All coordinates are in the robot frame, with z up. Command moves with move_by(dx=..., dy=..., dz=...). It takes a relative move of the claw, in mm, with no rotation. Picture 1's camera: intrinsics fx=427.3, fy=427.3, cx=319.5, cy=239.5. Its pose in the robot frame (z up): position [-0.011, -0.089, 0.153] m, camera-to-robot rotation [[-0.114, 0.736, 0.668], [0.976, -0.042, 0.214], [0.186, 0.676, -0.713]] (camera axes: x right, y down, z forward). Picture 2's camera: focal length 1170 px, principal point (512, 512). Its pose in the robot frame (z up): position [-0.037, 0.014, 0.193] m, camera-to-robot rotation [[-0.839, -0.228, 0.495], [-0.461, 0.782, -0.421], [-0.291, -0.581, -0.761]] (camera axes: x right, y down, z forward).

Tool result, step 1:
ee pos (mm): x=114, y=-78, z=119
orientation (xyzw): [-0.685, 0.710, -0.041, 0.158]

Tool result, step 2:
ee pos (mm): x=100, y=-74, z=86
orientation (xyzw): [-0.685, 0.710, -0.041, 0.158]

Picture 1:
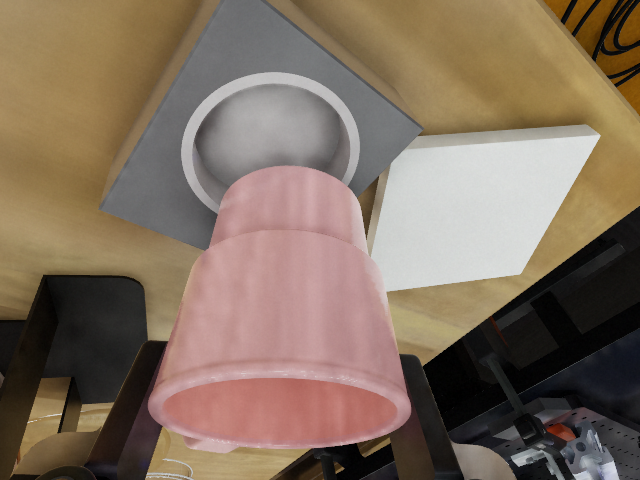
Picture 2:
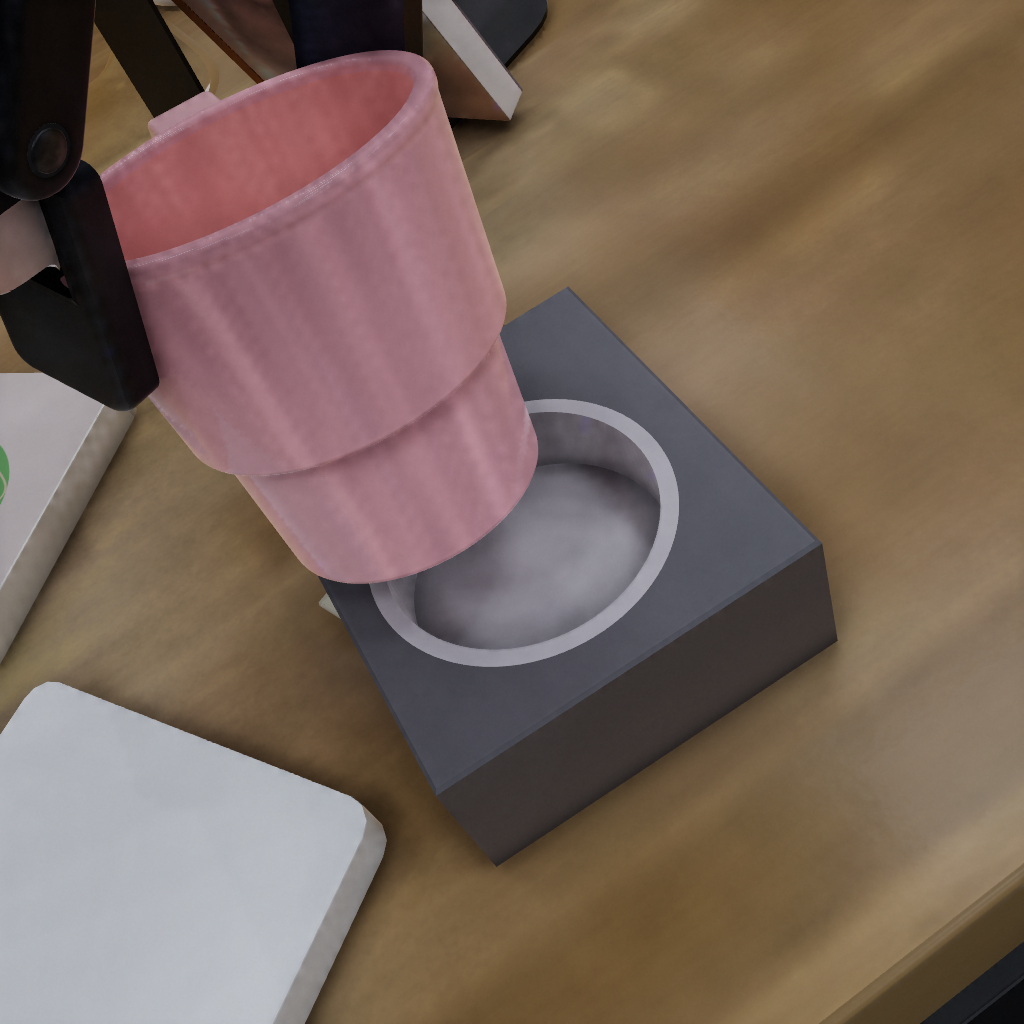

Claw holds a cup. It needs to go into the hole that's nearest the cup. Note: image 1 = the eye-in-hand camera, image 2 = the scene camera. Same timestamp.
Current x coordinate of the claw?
100 mm

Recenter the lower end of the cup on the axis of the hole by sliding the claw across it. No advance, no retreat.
move_by(dx=-15, dy=-5, dz=0)

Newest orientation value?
[-0.685, 0.710, -0.041, 0.158]

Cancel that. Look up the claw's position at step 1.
x=114, y=-78, z=119
